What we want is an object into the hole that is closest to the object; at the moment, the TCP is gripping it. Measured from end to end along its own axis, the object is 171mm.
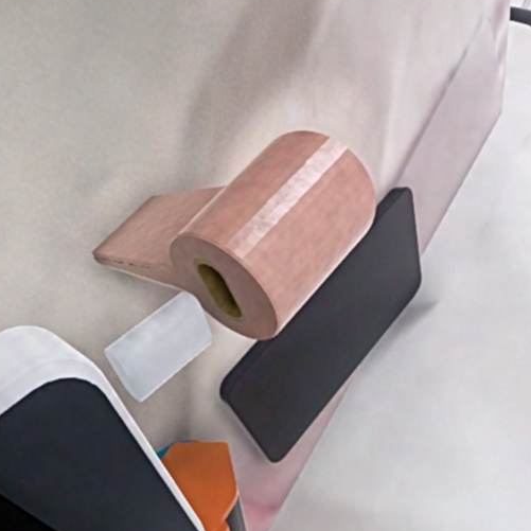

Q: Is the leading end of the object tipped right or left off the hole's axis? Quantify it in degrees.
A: 7 deg right
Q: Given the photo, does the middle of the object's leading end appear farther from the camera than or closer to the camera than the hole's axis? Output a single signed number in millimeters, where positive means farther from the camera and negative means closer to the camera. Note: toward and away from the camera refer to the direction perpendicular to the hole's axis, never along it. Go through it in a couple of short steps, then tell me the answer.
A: Leading end at (197, 317), hole at (219, 291)
Gap along the axis ≈ 4.9 mm
Pushed straight in, it lands at (211, 303)
Its miss has a component of 14.0 px farther from the camera
Scale that way ≈ 1.82 px/mm
Offset = 14.0 / 1.82 = 7.7 mm
Answer: 7.7
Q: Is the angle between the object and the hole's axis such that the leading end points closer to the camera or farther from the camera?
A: farther
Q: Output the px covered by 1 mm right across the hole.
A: 4.8
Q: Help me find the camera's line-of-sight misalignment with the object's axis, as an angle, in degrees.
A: 64
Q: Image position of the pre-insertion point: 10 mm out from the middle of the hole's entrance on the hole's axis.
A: (187, 325)
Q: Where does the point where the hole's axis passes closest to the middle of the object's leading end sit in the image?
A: (204, 308)
